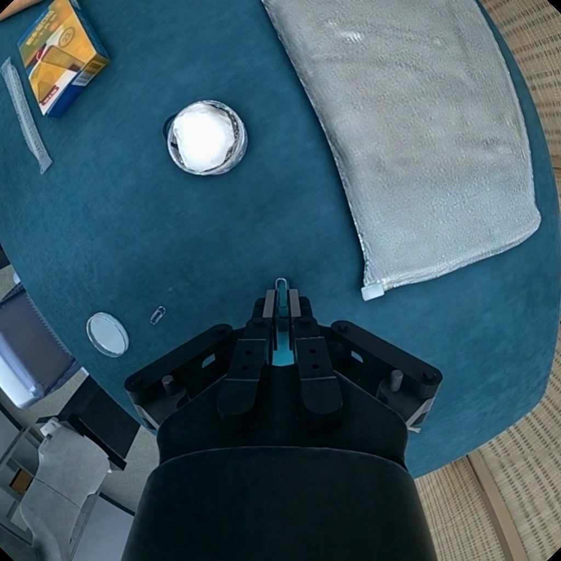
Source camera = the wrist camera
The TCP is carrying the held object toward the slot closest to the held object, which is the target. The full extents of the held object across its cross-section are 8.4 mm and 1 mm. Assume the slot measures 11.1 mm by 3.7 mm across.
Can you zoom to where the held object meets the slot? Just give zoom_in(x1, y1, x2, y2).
zoom_in(230, 250, 330, 350)
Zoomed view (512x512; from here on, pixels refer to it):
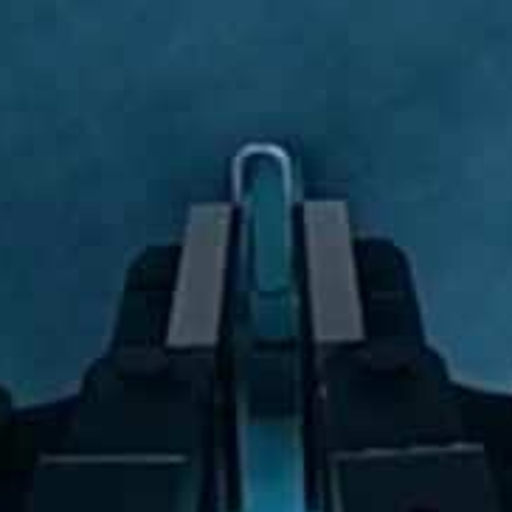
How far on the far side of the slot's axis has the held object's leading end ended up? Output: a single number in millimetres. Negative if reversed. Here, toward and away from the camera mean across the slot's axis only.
-5
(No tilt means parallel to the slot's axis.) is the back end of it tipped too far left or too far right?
left
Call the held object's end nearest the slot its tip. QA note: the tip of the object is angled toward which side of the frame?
Right
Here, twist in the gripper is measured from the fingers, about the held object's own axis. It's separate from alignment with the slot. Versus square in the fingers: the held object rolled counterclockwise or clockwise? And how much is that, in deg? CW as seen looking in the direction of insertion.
1 deg clockwise
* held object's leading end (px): (274, 344)
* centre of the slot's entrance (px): (274, 343)
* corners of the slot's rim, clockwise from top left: (234, 335), (315, 337), (315, 351), (233, 348)
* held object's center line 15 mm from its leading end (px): (269, 242)
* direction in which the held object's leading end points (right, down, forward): [0.05, 0.93, 0.37]
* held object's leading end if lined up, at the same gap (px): (275, 324)
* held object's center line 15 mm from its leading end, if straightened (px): (277, 242)
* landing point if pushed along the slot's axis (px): (273, 362)
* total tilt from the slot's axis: 4 deg
